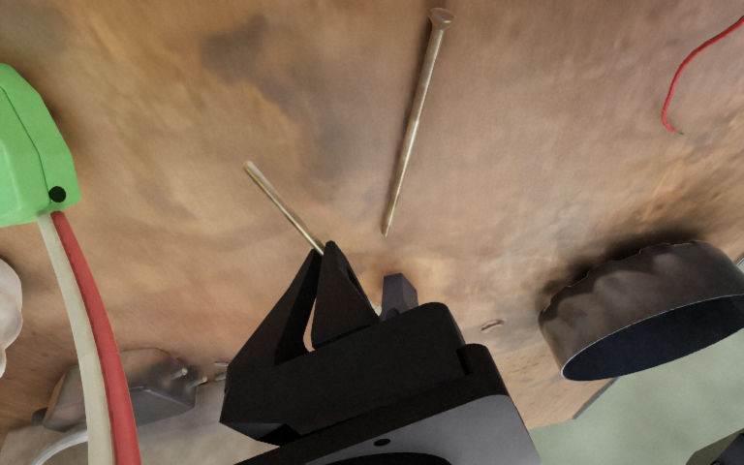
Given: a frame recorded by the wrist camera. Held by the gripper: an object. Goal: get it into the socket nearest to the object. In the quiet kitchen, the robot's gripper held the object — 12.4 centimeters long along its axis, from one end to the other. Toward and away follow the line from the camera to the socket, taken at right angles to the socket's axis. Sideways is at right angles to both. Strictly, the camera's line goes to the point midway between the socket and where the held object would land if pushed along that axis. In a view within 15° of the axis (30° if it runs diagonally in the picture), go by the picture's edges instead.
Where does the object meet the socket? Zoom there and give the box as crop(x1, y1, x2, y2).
crop(340, 260, 440, 360)
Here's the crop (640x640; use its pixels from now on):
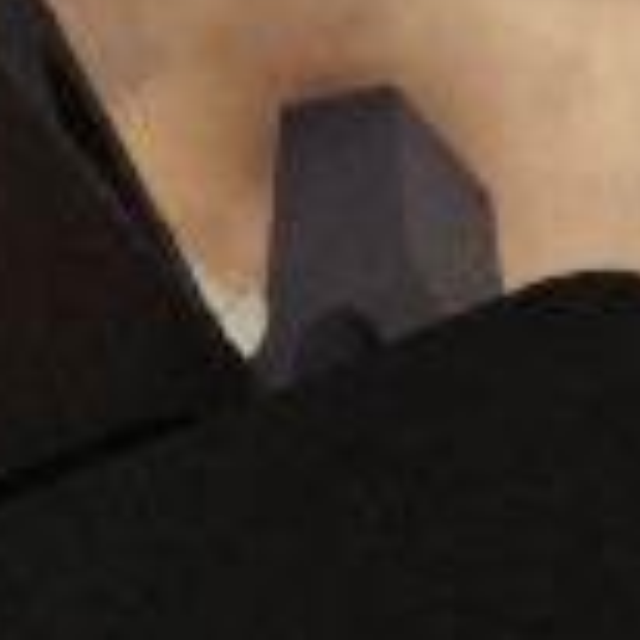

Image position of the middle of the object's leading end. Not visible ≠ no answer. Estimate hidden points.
(228, 326)

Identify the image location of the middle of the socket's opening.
(337, 356)

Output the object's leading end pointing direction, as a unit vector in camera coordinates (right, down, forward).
[0.38, 0.57, 0.73]

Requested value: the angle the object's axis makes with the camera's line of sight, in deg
34 degrees

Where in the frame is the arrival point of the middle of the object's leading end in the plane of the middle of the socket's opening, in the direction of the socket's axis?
(276, 366)

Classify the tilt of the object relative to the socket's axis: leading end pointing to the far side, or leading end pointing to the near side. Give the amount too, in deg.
Can't tell exactly from this view: probably between 23 degrees to the near side and 6 degrees to the far side. I'd look again from closer, or from another side.

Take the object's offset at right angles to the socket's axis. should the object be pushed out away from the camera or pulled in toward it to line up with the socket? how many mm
pulled in toward the camera, 4.5 mm

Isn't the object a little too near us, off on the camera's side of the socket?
No

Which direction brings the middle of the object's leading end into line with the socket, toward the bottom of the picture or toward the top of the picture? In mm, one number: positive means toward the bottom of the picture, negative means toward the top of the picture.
-4.4

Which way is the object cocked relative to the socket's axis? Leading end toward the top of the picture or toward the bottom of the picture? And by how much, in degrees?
Hard to tell from this view: somewhere between 18 degrees up and 11 degrees down. A closer look or another angle would help.
